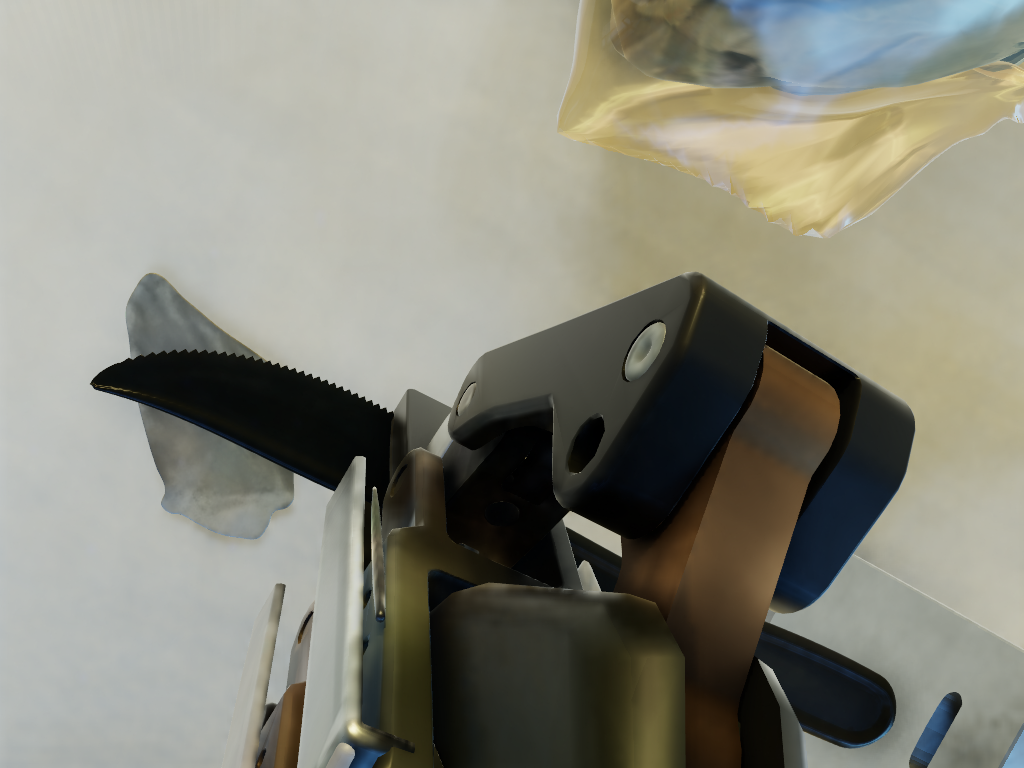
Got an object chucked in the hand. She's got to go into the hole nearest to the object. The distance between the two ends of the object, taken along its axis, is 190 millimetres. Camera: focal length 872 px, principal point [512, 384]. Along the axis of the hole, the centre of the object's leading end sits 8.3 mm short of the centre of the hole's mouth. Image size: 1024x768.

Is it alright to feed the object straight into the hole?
Not yet. Shift the object 3 mm toward the top of the picture and 5 mm to the near side. Then push it straight in.
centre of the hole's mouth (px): [934, 732]
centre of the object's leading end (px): [889, 724]
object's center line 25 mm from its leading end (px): [808, 684]
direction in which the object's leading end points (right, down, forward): [0.85, 0.46, 0.25]
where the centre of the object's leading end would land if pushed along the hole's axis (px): [914, 736]
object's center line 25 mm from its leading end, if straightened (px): [808, 685]
